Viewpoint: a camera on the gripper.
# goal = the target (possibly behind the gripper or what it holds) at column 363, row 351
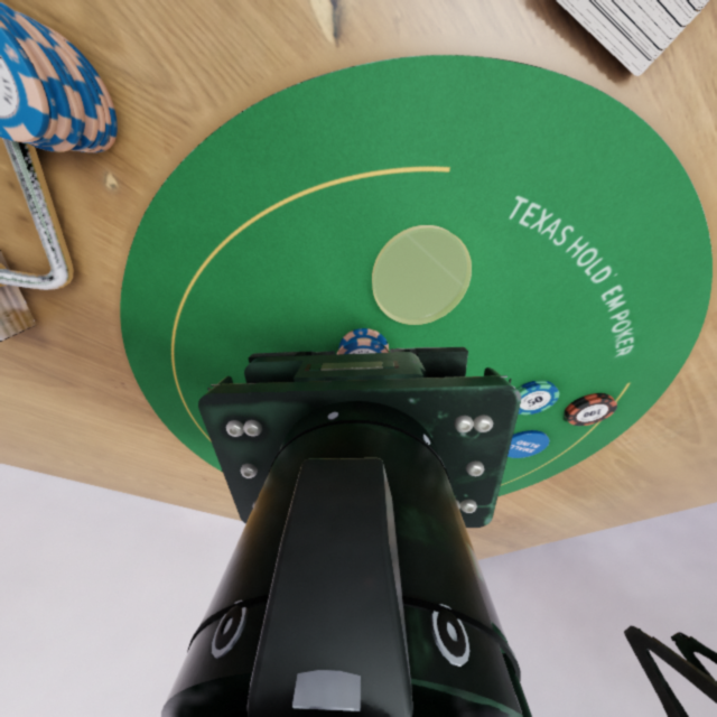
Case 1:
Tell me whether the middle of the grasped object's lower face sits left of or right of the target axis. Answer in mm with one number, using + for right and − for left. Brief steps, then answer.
Leading end at (363, 358), target at (363, 351)
Gap along the axis ≈ 13.2 mm
Pushed straight on, it lands at (363, 348)
Its miss has a component of 0.4 px left
Scale that way ≈ 1.27 px/mm
Offset = 0.4 / 1.27 = 0.3 mm
Answer: -0.3

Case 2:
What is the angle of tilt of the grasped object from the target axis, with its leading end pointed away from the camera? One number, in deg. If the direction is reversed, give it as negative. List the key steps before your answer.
If it were straight, the grasped object would be seen about 38° from end-on
It's seen about 44° from end-on
Its rear end leans 44 - 38 = 6° away from the camera, so its leading end points towards the camera
Answer: -6

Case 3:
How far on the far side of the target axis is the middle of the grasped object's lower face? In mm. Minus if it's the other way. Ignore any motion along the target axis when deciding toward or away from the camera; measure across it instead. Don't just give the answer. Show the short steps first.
Leading end at (363, 358), target at (363, 351)
Gap along the axis ≈ 13.2 mm
Pushed straight on, it lands at (363, 348)
Its miss has a component of 3.4 px towards the camera
Scale that way ≈ 1.03 px/mm
Offset = 3.4 / 1.03 = 3.3 mm
Answer: -3.3
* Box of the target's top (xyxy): [338, 330, 388, 370]
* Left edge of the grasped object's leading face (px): (336, 358)
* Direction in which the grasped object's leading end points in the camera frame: [0.01, -0.70, 0.72]
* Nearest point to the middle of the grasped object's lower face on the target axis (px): (363, 362)
